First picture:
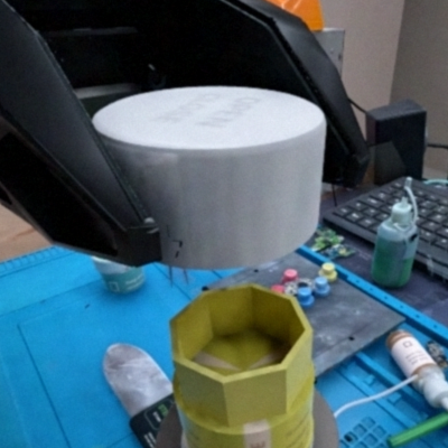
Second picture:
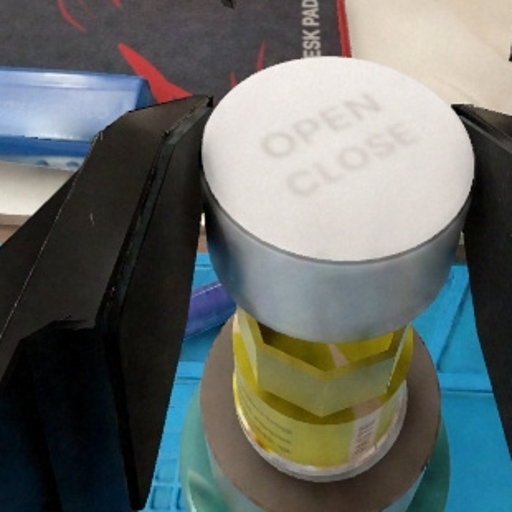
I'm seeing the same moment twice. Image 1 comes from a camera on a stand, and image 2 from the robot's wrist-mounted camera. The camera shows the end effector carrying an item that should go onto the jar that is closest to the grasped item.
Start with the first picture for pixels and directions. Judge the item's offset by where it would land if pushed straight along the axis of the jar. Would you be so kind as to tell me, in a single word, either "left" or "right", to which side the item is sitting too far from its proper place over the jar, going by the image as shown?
left
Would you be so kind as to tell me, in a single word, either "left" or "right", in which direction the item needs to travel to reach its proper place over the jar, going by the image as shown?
right
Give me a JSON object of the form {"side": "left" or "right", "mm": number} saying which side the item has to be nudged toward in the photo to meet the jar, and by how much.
{"side": "right", "mm": 1.3}
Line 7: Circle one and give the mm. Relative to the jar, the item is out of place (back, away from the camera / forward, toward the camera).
Back, away from the camera, 3.5 mm
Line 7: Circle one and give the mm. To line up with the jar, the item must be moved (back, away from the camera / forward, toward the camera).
Forward, toward the camera, 3.5 mm
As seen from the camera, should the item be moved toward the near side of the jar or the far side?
near
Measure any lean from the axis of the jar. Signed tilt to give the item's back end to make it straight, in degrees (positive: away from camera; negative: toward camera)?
+2°
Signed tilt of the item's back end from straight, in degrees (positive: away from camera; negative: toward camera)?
-2°
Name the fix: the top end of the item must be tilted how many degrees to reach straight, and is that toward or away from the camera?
2 degrees away from the camera
